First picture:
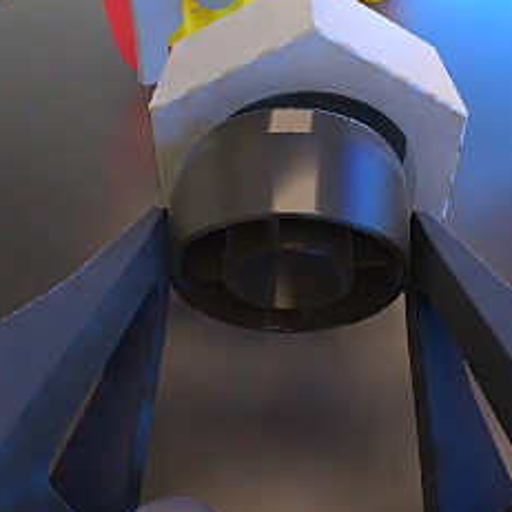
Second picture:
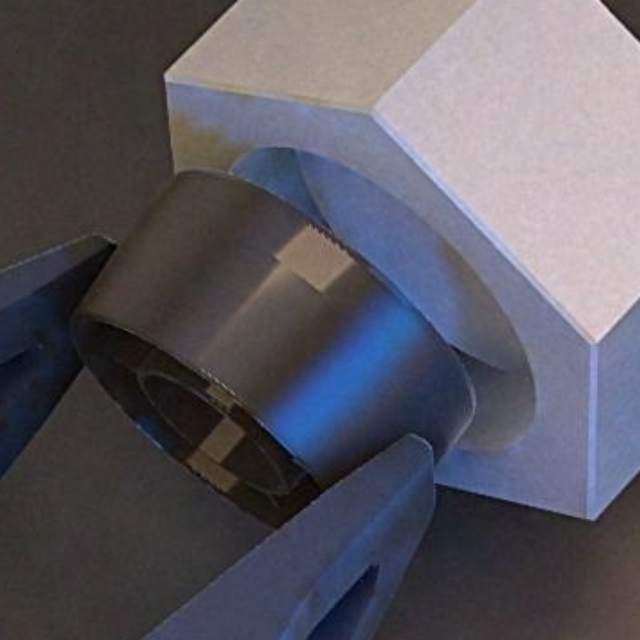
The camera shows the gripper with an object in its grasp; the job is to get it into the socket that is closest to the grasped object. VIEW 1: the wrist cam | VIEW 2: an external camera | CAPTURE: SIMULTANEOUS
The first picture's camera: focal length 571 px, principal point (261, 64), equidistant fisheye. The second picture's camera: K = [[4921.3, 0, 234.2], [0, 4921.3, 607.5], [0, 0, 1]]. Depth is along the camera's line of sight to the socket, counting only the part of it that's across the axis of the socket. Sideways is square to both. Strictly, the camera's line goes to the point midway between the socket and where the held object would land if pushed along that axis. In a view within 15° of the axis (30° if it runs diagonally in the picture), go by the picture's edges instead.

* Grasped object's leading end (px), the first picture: (289, 187)
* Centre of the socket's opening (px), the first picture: (306, 187)
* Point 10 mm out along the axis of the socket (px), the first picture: (307, 218)
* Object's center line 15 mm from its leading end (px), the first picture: (288, 248)
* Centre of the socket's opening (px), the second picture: (377, 301)
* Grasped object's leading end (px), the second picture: (326, 294)
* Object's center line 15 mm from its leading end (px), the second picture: (250, 386)
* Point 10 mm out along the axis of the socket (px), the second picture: (326, 354)
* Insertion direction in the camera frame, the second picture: [0.63, -0.67, 0.38]
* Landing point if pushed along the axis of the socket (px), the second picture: (352, 266)
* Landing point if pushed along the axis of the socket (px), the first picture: (289, 172)
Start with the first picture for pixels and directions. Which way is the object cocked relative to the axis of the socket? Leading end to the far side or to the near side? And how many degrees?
11° to the near side
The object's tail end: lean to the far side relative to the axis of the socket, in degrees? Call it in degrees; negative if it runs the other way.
11
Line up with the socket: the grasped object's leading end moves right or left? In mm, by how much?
4 mm right
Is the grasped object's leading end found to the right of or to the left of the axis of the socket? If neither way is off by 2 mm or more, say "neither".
Left
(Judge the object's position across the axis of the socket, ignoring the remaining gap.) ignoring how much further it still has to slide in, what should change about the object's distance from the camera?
make it farther
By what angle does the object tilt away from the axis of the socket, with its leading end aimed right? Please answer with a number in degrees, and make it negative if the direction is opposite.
1
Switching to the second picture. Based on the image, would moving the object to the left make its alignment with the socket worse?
Yes
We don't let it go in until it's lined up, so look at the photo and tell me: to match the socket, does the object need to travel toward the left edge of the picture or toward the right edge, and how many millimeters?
Toward the right edge, 5 mm
